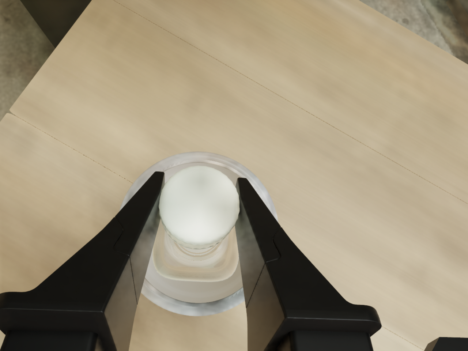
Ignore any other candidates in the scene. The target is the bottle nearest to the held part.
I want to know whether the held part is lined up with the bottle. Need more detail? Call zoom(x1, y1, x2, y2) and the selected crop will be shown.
zoom(120, 150, 260, 290)
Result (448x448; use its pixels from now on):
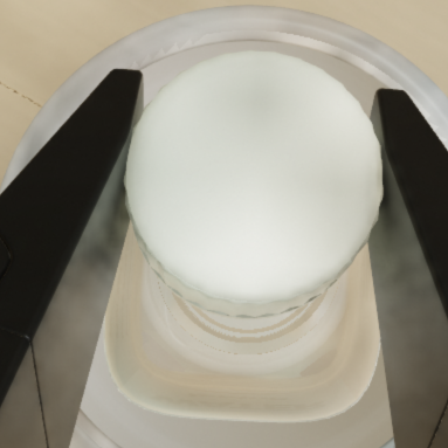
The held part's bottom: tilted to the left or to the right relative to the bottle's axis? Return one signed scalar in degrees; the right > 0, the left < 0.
-2
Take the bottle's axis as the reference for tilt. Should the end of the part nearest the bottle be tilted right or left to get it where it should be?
right
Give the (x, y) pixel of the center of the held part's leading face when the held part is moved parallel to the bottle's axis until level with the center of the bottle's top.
(249, 206)
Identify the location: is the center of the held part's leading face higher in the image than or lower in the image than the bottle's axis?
higher
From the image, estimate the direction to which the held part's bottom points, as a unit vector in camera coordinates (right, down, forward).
[-0.13, 0.28, 0.95]
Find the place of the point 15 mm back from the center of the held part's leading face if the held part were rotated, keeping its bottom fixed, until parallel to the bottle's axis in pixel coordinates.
(251, 192)
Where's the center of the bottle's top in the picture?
(250, 256)
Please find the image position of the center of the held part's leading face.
(250, 200)
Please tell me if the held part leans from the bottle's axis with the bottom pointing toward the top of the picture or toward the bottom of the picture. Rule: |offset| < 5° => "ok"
down
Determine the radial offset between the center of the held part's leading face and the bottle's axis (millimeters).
7.4 mm
